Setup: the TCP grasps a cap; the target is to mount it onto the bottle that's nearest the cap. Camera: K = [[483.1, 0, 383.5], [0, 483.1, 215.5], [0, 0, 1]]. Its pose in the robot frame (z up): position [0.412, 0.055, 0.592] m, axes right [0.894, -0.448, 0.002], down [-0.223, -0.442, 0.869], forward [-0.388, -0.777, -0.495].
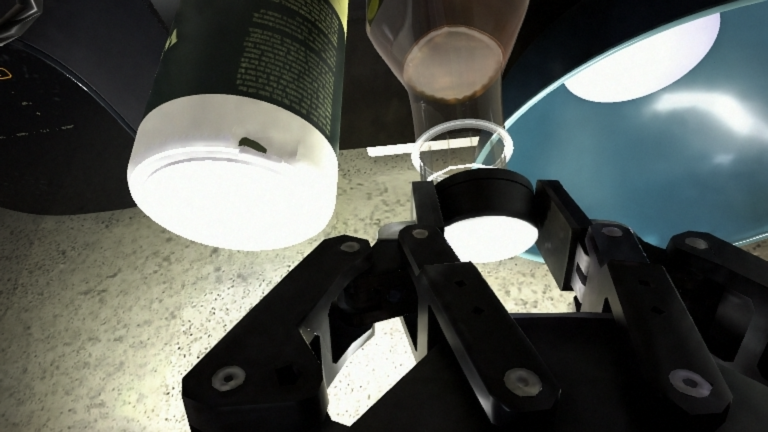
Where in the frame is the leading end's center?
(478, 197)
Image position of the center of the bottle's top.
(464, 189)
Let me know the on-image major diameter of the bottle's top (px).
89 px
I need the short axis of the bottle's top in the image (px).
47 px
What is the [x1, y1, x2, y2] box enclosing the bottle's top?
[421, 163, 509, 211]
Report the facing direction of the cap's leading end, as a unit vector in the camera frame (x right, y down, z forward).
[-0.01, -0.86, 0.51]
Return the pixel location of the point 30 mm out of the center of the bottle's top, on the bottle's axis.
(472, 263)
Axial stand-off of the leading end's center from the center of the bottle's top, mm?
5 mm
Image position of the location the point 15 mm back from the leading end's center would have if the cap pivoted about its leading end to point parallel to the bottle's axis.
(482, 234)
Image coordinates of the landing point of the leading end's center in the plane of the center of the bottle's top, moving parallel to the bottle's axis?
(477, 185)
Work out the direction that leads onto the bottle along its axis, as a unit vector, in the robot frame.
[0.00, 0.00, -1.00]
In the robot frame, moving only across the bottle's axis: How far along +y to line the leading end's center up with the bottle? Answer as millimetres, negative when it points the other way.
-1
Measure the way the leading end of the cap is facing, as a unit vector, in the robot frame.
[-0.01, -0.01, -1.00]
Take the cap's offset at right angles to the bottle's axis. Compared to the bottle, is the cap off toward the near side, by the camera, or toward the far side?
Toward the near side, 2 mm.
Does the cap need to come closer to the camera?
No.
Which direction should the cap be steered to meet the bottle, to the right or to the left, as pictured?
It should be steered to the left.
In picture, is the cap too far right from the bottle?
Yes
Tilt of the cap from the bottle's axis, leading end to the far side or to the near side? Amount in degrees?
far side, 1°
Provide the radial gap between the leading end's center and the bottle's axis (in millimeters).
5 mm
